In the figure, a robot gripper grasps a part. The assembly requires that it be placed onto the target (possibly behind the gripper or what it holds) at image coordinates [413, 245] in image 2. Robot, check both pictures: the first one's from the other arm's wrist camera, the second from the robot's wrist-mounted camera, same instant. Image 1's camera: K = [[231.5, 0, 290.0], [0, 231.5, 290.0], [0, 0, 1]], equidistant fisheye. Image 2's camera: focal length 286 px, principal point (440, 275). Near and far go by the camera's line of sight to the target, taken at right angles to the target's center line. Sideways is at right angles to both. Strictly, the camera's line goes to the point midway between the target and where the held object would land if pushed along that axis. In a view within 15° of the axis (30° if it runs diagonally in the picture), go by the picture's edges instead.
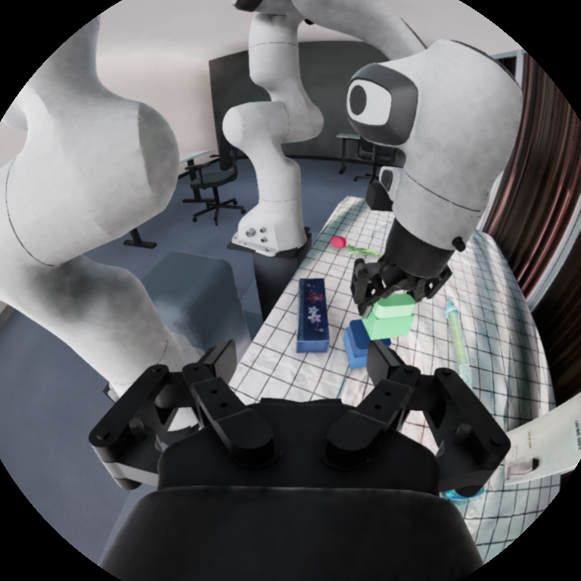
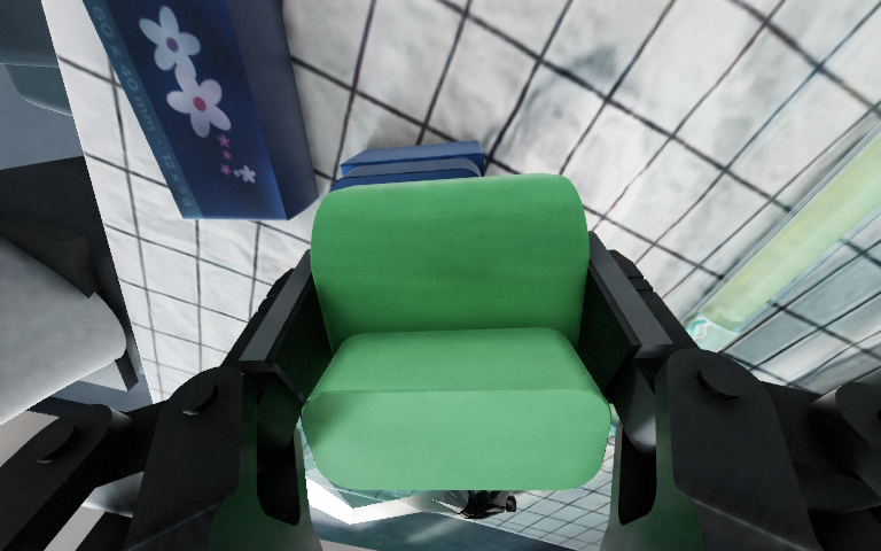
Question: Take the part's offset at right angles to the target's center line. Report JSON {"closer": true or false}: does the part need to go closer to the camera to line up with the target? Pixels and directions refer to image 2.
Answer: {"closer": false}

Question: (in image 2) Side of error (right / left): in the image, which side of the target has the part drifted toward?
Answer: Right

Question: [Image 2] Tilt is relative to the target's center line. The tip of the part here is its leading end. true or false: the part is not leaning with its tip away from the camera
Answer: false

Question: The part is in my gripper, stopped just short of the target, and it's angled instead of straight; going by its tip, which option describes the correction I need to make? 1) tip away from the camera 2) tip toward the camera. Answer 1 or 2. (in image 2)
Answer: 2
